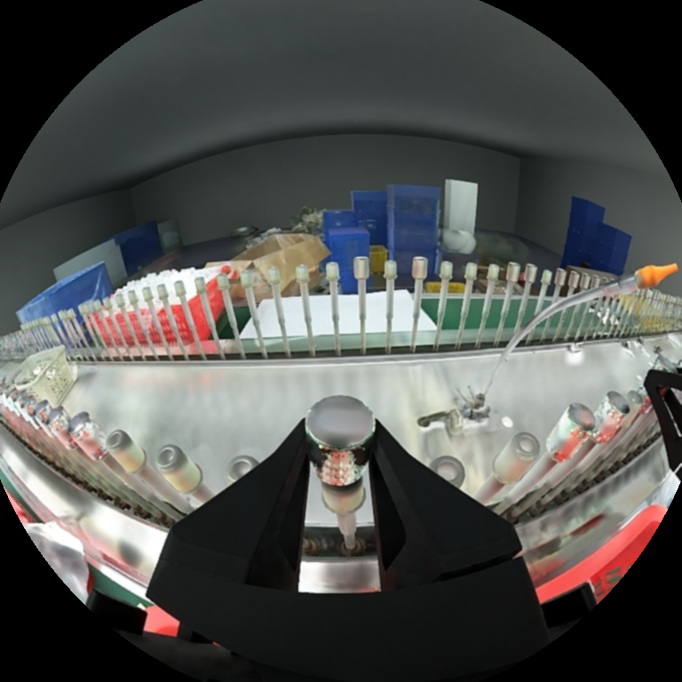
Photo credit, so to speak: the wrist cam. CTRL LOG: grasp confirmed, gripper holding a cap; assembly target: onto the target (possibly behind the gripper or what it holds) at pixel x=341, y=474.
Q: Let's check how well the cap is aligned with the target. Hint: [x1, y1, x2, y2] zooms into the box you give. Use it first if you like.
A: [280, 410, 420, 550]
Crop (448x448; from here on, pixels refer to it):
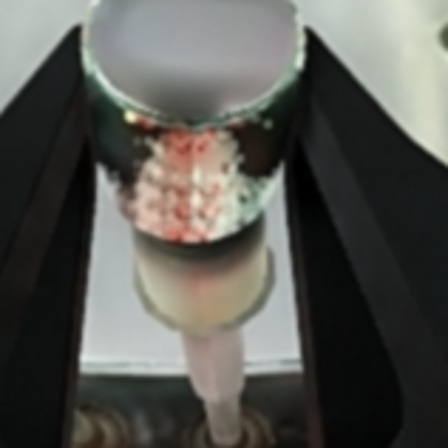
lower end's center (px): x=189, y=161
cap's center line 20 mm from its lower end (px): x=191, y=87
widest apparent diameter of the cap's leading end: 179 px
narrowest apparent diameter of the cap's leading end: 153 px
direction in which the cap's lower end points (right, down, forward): [-0.02, 0.81, 0.58]
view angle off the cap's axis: 28°
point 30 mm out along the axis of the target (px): x=183, y=98
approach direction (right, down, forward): [0.05, 0.82, 0.57]
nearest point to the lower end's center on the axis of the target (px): x=193, y=190
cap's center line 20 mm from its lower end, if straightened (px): x=181, y=85
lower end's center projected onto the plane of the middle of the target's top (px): x=191, y=178

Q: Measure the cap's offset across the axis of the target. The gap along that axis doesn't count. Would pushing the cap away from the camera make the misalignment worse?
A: Yes

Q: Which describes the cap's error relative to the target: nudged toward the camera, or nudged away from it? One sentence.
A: It's nudged away from the camera.

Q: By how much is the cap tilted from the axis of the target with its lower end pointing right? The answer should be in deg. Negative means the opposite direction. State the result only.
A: -4

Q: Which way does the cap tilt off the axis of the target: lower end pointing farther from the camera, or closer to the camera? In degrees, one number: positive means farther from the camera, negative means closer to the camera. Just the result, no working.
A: 1
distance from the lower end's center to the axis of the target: 4.8 mm
